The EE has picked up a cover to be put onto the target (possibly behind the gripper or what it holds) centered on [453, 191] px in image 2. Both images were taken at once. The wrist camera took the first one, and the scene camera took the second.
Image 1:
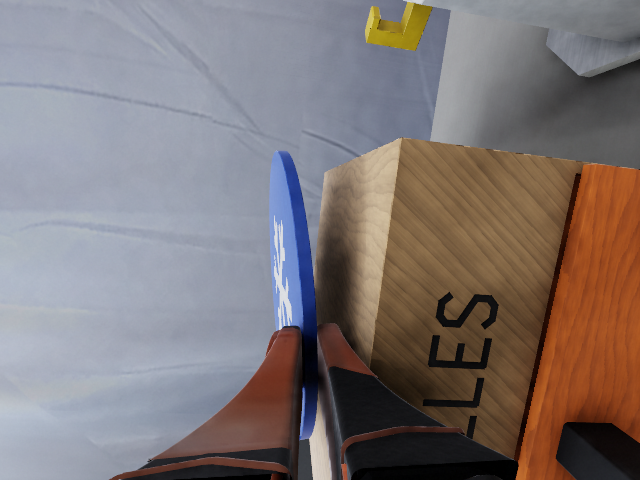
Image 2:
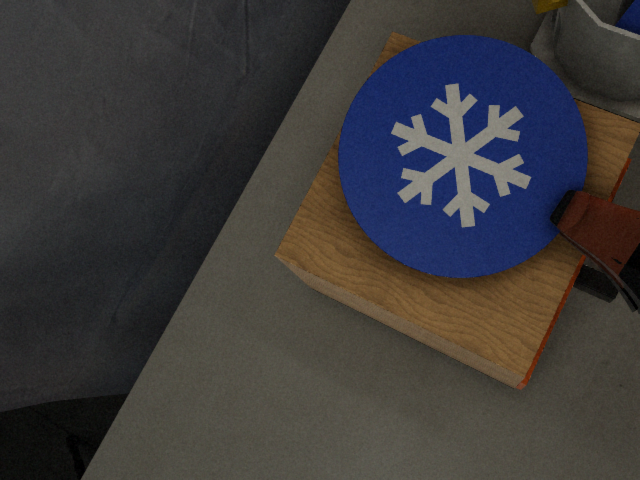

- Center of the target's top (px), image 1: (326, 317)
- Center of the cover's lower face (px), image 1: (289, 286)
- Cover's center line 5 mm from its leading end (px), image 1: (280, 287)
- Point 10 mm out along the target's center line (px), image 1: (308, 316)
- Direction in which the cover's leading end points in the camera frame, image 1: [0.97, -0.06, 0.22]
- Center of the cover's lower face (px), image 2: (459, 156)
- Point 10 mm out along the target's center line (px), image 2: (453, 186)
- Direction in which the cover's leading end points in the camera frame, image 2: [0.14, 0.07, 0.99]
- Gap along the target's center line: 22.4 mm
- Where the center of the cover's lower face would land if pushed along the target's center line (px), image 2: (460, 168)
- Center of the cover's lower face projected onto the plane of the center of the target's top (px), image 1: (328, 289)
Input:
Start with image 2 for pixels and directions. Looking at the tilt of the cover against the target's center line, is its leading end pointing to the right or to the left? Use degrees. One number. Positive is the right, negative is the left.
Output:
-2.5
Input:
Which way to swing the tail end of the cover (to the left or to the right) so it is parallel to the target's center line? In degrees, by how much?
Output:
2.5° left
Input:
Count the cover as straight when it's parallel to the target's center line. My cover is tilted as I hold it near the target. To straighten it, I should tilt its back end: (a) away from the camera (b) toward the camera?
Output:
a
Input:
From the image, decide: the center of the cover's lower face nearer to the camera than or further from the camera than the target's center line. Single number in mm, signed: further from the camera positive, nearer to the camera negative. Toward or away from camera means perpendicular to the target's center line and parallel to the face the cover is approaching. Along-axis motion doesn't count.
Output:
15.1
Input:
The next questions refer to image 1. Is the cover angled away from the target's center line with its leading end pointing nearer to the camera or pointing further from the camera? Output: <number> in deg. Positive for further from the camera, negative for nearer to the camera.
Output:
4.1
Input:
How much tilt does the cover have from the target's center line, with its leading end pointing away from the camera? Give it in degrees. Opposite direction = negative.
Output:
4.1
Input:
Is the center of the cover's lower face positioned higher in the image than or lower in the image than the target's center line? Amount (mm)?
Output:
15.7 mm higher
